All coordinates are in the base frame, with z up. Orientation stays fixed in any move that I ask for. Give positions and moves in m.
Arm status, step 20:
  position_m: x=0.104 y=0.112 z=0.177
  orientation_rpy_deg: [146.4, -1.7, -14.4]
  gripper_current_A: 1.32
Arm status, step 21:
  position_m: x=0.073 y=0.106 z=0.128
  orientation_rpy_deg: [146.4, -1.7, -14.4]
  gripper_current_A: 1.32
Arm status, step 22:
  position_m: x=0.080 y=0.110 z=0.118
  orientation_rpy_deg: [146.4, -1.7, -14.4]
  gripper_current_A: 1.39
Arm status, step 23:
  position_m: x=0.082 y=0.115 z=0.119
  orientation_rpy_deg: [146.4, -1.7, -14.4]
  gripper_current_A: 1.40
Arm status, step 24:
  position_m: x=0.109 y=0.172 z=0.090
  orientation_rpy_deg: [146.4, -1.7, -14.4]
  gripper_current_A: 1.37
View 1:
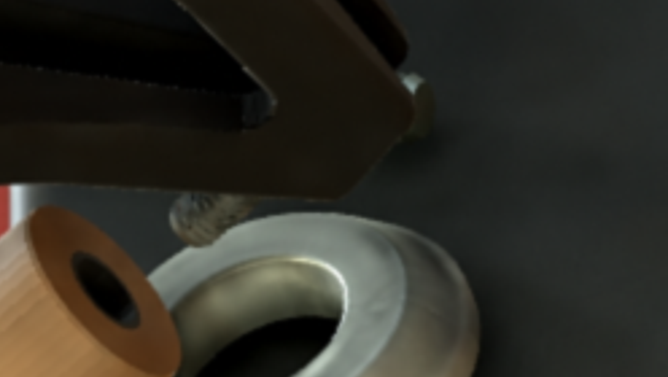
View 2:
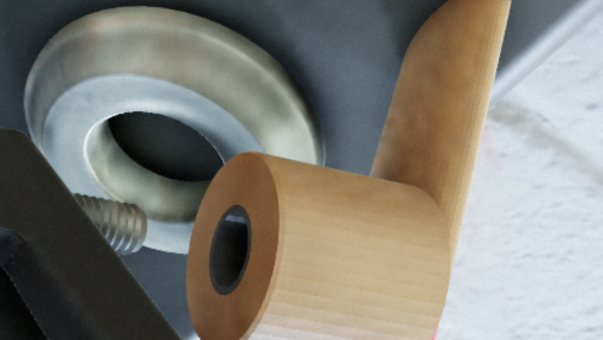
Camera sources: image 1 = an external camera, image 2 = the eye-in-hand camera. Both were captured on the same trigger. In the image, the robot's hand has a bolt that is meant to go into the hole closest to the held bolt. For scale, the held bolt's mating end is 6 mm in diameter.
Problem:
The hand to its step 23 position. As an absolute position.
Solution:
x=0.082 y=0.115 z=0.119
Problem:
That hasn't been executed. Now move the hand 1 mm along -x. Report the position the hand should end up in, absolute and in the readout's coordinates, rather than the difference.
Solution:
x=0.108 y=0.172 z=0.090
